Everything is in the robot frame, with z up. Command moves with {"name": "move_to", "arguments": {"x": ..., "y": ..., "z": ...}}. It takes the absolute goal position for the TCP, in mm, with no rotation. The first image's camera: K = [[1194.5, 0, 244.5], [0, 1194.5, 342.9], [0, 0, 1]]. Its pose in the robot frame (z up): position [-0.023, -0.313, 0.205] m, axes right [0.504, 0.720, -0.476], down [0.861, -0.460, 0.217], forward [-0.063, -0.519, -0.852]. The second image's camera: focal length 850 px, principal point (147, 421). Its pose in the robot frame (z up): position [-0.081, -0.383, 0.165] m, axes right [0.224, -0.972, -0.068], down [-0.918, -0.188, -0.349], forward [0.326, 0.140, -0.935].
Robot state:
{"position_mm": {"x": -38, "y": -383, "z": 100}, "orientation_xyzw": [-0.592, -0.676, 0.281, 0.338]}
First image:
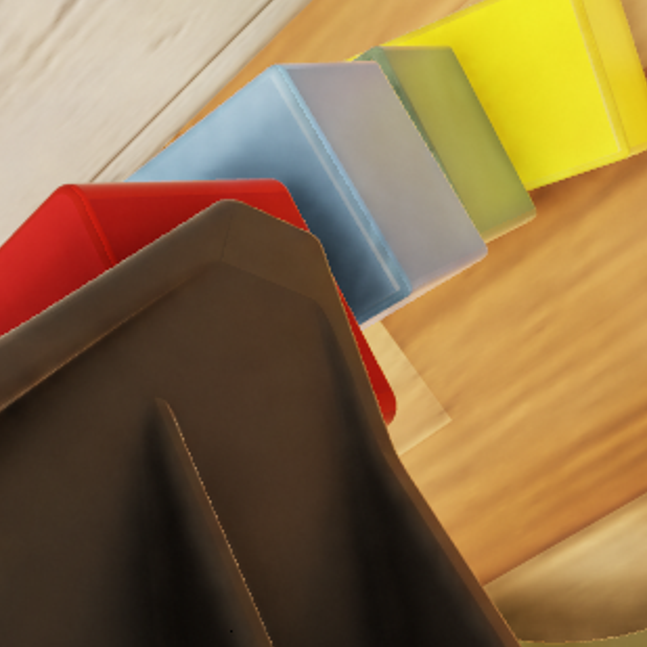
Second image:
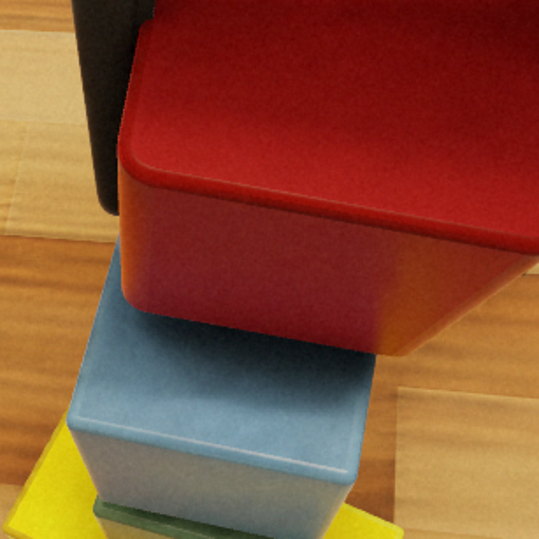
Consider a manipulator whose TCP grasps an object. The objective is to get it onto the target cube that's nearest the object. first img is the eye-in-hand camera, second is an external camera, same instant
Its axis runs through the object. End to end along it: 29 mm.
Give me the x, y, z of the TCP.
{"x": -38, "y": -383, "z": 100}

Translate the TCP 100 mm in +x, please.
{"name": "move_to", "arguments": {"x": 62, "y": -383, "z": 100}}
